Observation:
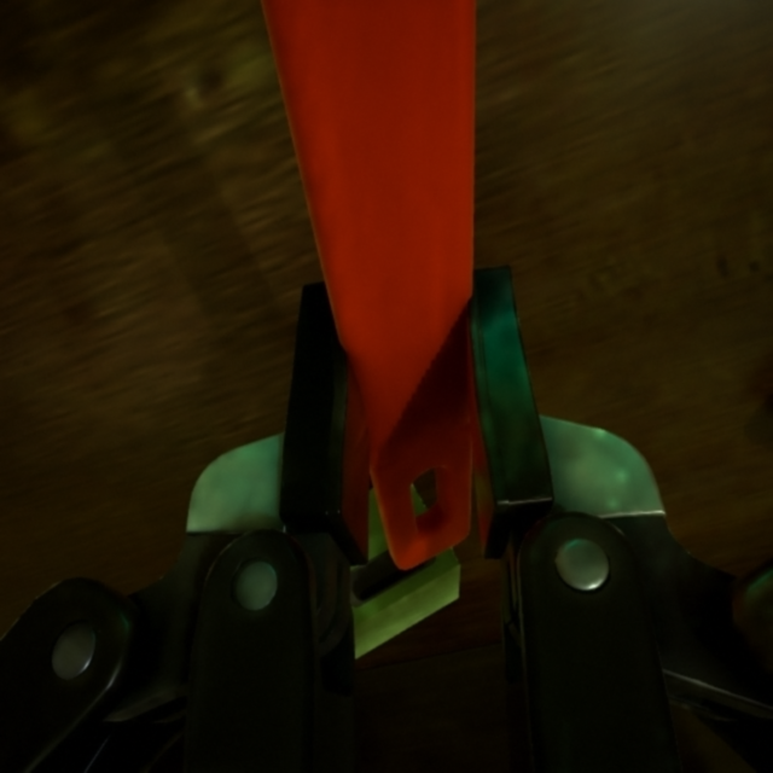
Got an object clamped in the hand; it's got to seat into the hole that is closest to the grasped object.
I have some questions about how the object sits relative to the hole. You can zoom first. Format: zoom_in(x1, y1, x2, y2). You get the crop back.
zoom_in(300, 370, 610, 680)
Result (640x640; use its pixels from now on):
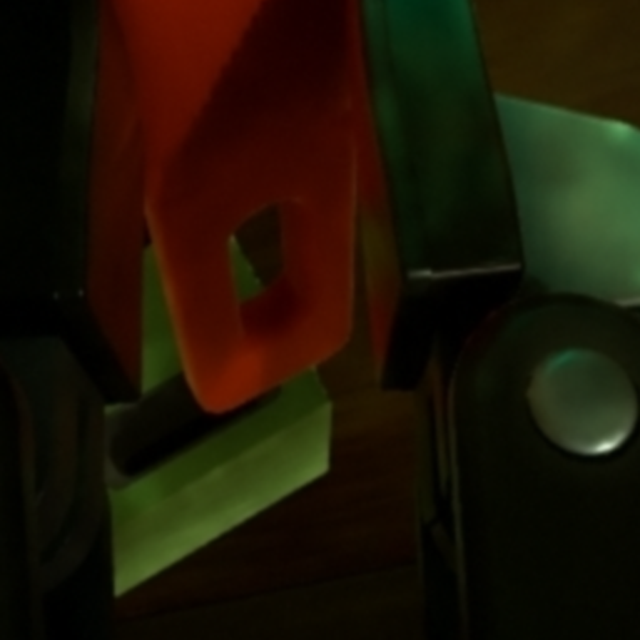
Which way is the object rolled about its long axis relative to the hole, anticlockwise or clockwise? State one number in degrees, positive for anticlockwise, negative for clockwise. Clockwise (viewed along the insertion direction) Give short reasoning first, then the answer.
Across its leading end, its midline runs from [203, 401] to [336, 330]
Matched to the hole, that would run from [204, 402] to [335, 329]
So it's rolled about 1° clockwise
Final answer: -1
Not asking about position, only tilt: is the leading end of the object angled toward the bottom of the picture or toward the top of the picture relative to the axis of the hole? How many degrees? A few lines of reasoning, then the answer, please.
Leading end at [270, 365]
50 mm back along its center line: [242, 128]
If it were straight, that would be at [252, 199]
The difference has a component of 73.6 px toward the top of the picture
At about 10.82 px/mm, that's 73.6 / 10.82 = 6.8 mm
Its back end leans asin(6.8 / 50) = 8° that way, so its leading end points toward the bottom of the picture
Final answer: down, 8°
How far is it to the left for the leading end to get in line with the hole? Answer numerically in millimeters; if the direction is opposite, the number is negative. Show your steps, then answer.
Leading end at [270, 365], hole at [182, 411]
Gap along the axis ≈ 18.8 mm
Pushed straight in, it lands at [275, 403]
Its miss has a component of 92.3 px to the right
Scale that way ≈ 7.42 px/mm
Offset = 92.3 / 7.42 = 12.4 mm
Final answer: +12.4
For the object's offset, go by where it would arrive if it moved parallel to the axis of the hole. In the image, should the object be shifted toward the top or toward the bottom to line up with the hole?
Toward the bottom
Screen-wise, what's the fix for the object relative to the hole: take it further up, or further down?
Take it further down on the screen.
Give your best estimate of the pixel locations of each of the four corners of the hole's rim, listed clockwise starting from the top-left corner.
[95, 426], [240, 344], [270, 396], [122, 482]
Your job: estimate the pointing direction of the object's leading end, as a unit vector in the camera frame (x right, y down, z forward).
[0.11, 0.63, 0.77]
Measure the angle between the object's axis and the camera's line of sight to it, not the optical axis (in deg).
23°
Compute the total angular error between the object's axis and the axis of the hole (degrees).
8°
